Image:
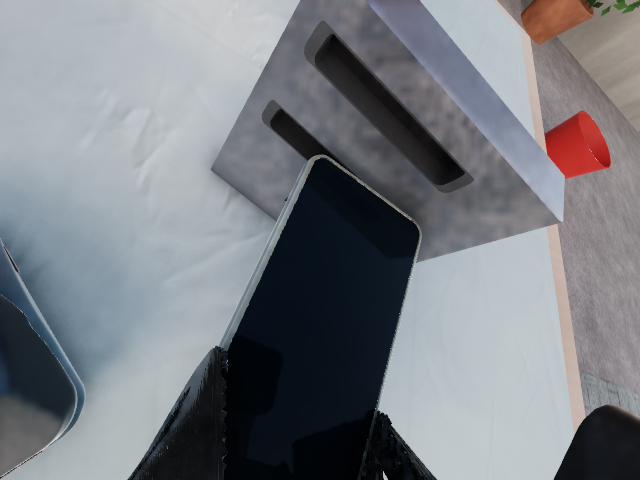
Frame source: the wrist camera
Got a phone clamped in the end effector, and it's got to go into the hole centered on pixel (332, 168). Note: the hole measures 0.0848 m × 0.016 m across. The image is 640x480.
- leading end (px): (370, 192)
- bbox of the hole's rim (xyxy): [271, 108, 389, 217]
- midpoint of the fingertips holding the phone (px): (298, 391)
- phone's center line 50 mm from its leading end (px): (341, 274)
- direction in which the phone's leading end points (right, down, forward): [0.34, -0.85, 0.40]
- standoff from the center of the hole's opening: 6 mm
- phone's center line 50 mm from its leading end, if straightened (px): (334, 265)
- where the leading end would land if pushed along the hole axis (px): (373, 185)
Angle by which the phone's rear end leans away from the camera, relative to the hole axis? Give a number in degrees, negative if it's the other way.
7
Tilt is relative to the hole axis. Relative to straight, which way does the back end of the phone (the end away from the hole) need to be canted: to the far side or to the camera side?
Camera side
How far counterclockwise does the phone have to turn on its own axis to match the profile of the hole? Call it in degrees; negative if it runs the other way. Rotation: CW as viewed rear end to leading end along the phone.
1
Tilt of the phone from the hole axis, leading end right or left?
left
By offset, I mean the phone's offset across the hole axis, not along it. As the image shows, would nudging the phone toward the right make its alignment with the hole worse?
Yes
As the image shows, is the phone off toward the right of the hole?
Yes
